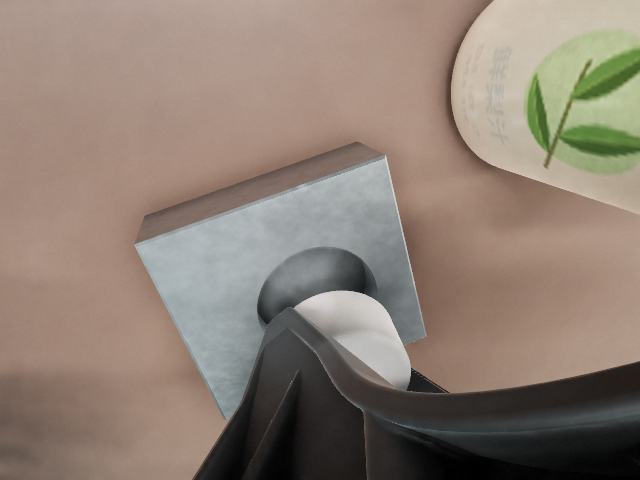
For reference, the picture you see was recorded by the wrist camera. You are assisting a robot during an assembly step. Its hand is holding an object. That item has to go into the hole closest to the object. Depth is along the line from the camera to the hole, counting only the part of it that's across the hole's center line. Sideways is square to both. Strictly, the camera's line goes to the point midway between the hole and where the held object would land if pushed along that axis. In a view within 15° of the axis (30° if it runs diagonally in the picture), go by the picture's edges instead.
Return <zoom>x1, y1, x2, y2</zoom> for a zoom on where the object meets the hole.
<zoom>170, 140, 450, 420</zoom>
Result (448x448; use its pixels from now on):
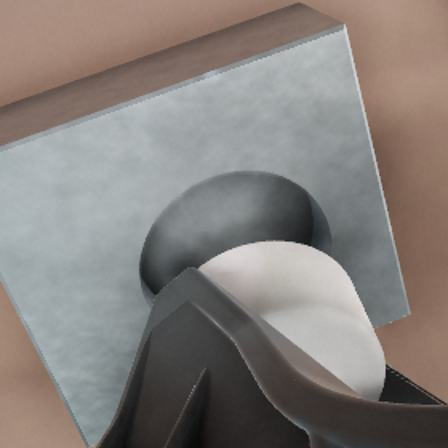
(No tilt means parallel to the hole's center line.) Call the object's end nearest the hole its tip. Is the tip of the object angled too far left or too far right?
Too far right
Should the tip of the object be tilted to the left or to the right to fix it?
The tip should be tilted to the left.
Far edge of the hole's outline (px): [274, 334]
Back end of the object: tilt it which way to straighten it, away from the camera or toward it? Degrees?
Toward the camera, 4°
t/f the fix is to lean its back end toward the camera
true
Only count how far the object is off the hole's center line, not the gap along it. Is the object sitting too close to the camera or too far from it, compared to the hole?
Too far
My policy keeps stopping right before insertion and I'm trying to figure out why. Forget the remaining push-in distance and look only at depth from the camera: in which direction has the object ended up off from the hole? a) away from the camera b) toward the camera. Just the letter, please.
a
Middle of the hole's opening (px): [238, 262]
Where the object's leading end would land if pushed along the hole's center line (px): [251, 298]
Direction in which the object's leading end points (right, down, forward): [-0.16, -0.46, 0.87]
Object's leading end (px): [262, 320]
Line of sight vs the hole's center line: 32°
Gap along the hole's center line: 8.6 mm
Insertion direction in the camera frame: [-0.24, -0.35, 0.90]
